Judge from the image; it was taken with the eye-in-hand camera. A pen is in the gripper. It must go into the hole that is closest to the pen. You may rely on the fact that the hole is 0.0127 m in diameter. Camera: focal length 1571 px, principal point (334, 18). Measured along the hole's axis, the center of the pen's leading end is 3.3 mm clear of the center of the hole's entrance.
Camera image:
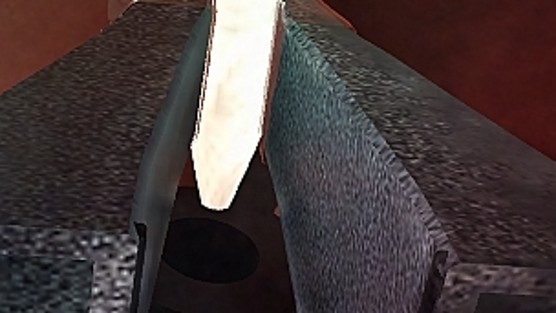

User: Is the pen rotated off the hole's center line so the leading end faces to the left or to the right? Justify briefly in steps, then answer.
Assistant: Leading end at (215, 202)
20 mm back along its center line: (234, 51)
If it were straight, that would be at (251, 63)
The difference has a component of 19.3 px to the left
At about 8.57 px/mm, that's 19.3 / 8.57 = 2.3 mm
Its back end leans asin(2.3 / 20) = 7° that way, so its leading end points to the right
Answer: Right

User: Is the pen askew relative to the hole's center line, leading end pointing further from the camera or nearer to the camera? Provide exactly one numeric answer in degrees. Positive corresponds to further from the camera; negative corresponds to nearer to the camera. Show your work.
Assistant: Leading end at (215, 202)
20 mm back along its center line: (234, 51)
If it were straight, that would be at (251, 63)
The difference has a component of 9.2 px further from the camera
At about 4.1 px/mm, that's 9.2 / 4.1 = 2.2 mm
Its back end leans asin(2.2 / 20) = 6° that way, so its leading end points nearer to the camera
Answer: -6

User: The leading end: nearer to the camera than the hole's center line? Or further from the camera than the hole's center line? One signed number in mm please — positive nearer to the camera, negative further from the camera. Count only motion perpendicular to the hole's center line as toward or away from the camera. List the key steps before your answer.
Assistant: Leading end at (215, 202), hole at (208, 249)
Gap along the axis ≈ 3.3 mm
Pushed straight in, it lands at (209, 224)
Its miss has a component of 24.5 px further from the camera
Scale that way ≈ 4.8 px/mm
Offset = 24.5 / 4.8 = 5.1 mm
Answer: -5.1
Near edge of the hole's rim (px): (200, 280)
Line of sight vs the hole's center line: 54 degrees
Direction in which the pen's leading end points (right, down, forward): [-0.14, 0.93, 0.34]
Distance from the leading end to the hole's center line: 5.1 mm
